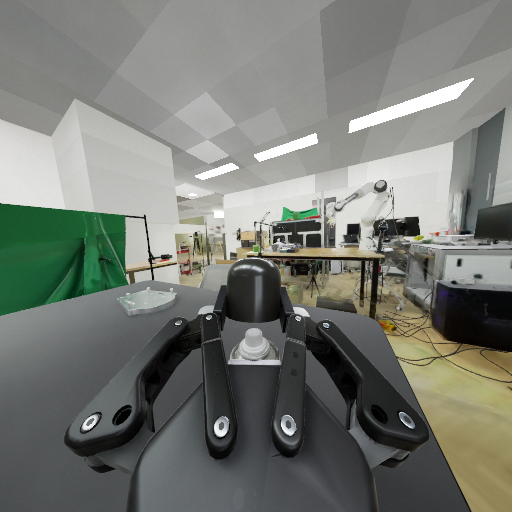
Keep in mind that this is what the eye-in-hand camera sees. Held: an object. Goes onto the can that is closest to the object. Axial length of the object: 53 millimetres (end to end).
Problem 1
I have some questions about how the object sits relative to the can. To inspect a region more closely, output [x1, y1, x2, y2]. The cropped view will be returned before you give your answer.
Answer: [170, 240, 320, 390]
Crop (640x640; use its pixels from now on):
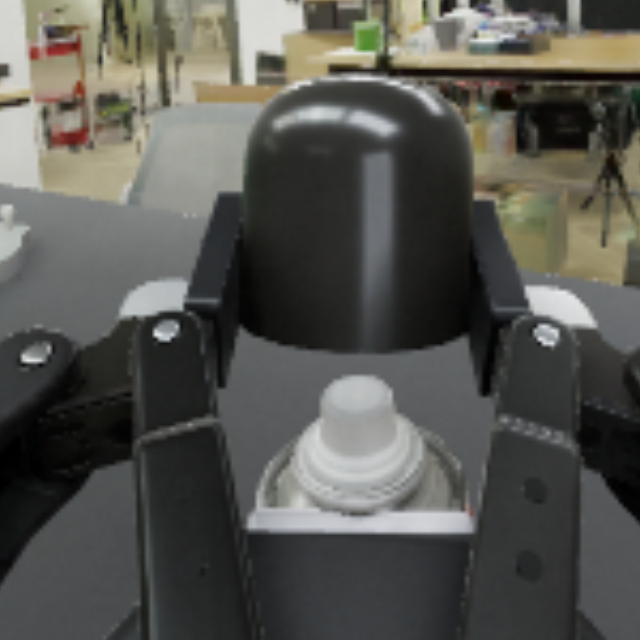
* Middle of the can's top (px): (356,394)
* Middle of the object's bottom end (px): (354,314)
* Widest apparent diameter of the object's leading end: 238 px
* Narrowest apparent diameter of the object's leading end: 67 px
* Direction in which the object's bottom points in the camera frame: [-0.03, 0.99, -0.11]
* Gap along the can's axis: 22 mm
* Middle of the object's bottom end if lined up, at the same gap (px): (351,304)
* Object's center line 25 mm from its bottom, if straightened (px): (349,206)
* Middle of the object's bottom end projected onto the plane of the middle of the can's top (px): (359,406)
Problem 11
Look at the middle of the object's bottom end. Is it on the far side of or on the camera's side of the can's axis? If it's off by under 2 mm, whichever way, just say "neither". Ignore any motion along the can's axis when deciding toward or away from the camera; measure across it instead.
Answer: Camera's side
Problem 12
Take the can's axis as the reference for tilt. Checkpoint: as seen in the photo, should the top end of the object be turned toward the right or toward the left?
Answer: left
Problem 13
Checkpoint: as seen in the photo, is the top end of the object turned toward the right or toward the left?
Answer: right
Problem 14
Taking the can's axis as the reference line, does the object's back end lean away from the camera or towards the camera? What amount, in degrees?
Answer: 13° away
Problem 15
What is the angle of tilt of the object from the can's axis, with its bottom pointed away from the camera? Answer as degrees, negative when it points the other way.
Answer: -13
